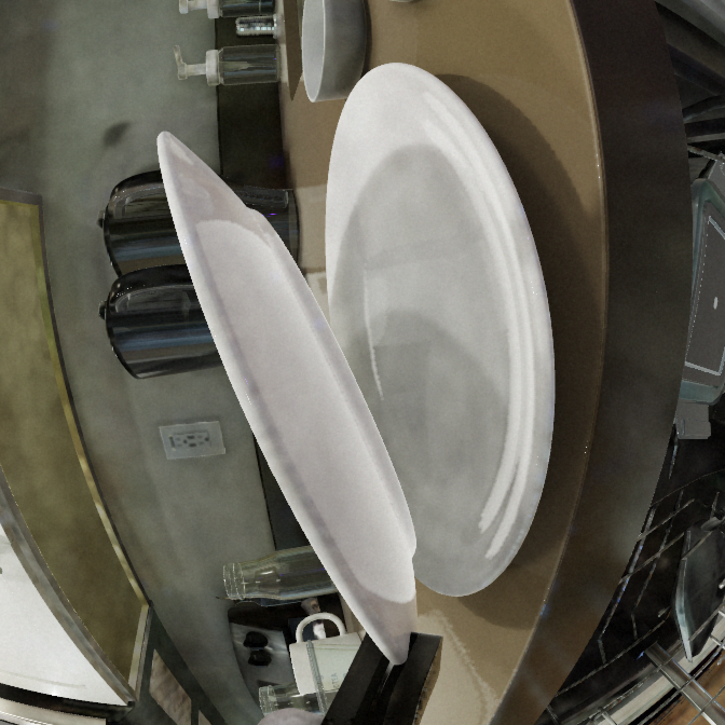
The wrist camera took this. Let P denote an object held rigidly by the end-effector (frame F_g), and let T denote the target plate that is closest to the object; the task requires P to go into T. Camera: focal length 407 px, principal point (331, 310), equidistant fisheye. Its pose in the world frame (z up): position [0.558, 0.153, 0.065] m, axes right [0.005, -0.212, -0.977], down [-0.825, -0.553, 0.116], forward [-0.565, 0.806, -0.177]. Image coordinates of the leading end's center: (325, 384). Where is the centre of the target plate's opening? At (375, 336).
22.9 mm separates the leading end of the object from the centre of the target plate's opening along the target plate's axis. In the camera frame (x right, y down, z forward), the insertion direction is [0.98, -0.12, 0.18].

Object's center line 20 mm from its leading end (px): (276, 407)
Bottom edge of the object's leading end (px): (397, 535)
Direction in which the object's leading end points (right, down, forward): [0.90, -0.39, 0.18]
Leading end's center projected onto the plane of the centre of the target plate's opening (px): (384, 375)
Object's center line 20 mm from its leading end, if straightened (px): (272, 392)
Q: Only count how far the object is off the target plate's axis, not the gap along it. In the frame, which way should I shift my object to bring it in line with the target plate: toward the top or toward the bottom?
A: top
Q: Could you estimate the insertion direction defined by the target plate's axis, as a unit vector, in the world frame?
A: [0.00, 0.00, -1.00]
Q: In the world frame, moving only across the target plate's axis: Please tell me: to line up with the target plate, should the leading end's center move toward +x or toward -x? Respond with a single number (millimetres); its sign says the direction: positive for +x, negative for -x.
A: 8.4
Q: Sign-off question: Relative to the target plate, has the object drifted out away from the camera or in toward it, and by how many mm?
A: In toward the camera, 4.5 mm
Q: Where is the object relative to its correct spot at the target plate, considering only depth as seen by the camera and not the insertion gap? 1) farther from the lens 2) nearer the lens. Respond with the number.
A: 2
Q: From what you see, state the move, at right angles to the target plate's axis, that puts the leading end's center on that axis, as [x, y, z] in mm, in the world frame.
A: [8.4, 13.8, 0.0]
